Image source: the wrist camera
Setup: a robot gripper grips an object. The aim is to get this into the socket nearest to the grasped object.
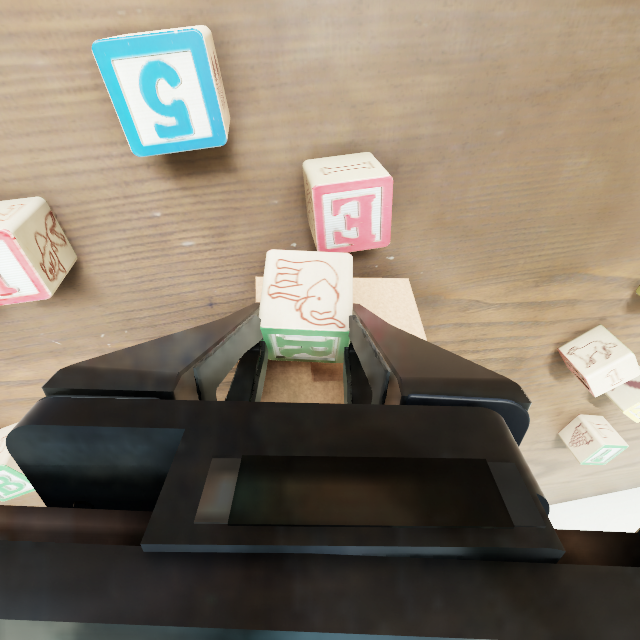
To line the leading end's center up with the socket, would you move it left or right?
Right

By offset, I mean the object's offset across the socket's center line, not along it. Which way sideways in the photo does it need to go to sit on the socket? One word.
right

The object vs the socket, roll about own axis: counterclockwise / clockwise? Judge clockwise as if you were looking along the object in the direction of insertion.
Clockwise

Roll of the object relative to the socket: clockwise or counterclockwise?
Clockwise

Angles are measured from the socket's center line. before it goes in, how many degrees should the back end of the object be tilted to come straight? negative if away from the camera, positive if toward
-9°

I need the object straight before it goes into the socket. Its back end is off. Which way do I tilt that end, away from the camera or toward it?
Away from the camera.

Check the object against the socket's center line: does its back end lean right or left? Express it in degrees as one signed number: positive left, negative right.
5

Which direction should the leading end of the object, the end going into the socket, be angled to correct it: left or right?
left
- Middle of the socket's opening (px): (344, 346)
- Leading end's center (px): (308, 326)
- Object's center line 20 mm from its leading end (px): (307, 302)
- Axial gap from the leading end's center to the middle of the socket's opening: 0.0099 m
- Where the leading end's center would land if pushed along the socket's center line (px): (305, 338)
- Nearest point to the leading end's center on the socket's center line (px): (350, 334)
